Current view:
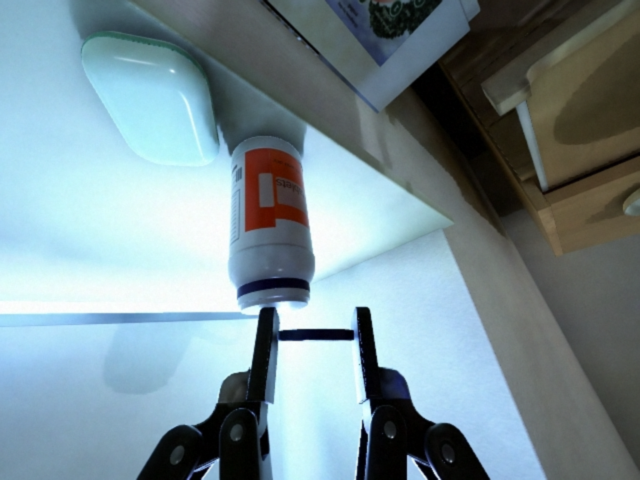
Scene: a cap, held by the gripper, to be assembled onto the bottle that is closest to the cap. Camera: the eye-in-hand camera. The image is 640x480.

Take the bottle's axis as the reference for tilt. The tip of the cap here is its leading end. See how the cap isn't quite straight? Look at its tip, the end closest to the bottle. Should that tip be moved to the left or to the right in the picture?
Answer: Left

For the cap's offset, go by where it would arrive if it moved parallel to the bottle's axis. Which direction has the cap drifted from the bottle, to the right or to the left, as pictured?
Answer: It has drifted to the right.

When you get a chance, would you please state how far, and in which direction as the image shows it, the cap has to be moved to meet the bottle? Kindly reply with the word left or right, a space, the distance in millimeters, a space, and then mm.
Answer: left 20.3 mm

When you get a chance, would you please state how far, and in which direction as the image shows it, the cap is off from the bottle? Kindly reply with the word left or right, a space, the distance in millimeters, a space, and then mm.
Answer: right 20.3 mm

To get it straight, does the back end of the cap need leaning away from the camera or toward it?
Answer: Toward the camera

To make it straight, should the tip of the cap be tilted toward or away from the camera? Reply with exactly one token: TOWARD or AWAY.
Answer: AWAY
